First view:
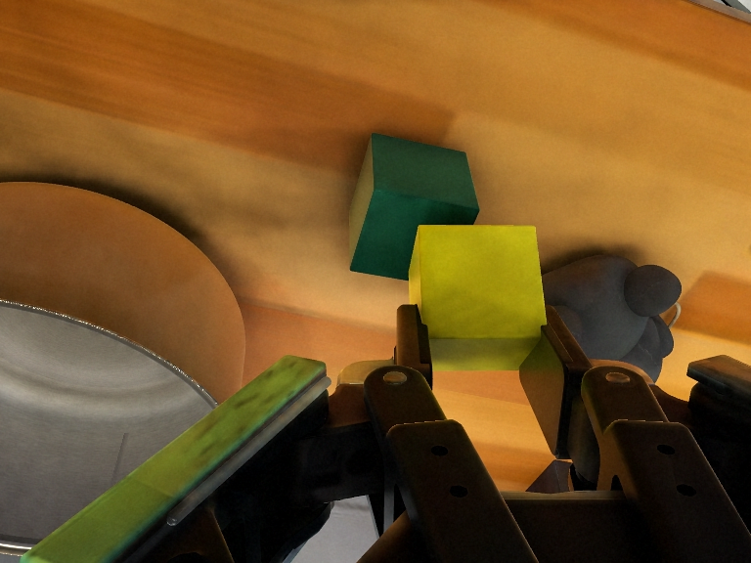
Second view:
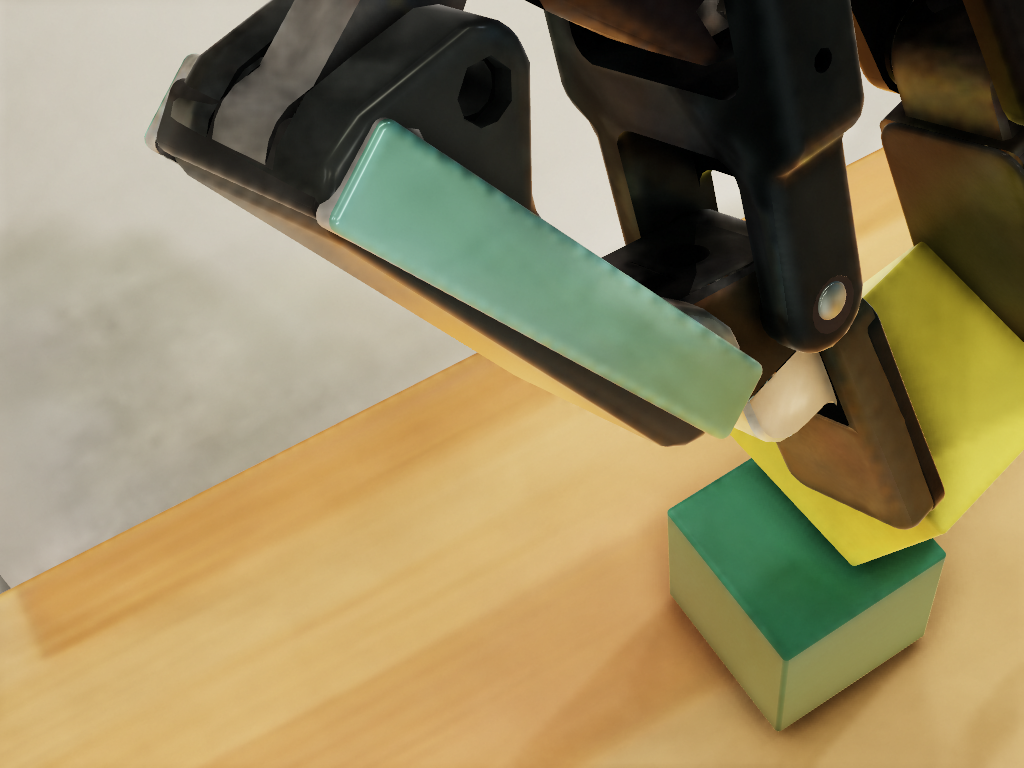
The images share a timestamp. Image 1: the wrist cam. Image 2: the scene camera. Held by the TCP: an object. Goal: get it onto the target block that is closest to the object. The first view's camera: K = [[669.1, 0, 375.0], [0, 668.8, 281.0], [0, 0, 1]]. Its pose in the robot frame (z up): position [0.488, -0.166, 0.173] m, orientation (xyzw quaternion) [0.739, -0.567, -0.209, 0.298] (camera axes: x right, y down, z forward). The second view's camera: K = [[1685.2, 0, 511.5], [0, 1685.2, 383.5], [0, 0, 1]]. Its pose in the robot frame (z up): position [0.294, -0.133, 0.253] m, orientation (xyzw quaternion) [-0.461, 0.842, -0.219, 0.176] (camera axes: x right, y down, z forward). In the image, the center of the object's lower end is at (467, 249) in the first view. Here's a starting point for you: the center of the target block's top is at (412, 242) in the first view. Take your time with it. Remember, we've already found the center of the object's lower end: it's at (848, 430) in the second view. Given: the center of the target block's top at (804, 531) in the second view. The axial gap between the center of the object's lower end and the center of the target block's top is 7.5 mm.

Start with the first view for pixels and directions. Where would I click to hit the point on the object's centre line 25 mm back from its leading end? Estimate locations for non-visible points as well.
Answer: (474, 339)

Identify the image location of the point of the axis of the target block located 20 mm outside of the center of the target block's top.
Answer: (418, 292)

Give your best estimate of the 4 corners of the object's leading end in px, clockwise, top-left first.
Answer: (418, 223), (535, 224), (509, 271), (408, 271)

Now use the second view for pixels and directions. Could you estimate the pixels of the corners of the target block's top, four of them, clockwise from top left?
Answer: (663, 509), (822, 410), (950, 553), (785, 662)

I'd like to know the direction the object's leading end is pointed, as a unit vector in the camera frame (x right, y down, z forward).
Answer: [-0.21, 0.25, 0.95]

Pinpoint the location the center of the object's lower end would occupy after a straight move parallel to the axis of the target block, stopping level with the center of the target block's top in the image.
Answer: (844, 455)

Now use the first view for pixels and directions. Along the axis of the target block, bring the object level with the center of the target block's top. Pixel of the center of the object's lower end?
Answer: (463, 231)

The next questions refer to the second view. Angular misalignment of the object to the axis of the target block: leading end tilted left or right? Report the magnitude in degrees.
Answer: left, 21°

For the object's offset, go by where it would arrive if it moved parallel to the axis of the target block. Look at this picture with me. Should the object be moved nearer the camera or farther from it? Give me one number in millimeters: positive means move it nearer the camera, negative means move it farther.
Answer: +13.6 mm

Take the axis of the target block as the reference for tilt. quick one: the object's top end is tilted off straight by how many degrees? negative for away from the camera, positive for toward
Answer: +14°

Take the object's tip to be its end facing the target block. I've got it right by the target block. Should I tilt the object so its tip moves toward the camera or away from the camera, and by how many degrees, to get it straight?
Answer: Tip toward the camera, 14°

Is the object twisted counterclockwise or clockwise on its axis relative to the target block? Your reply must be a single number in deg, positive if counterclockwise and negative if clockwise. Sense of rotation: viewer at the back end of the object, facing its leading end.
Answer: +13

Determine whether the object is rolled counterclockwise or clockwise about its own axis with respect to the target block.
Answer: counterclockwise
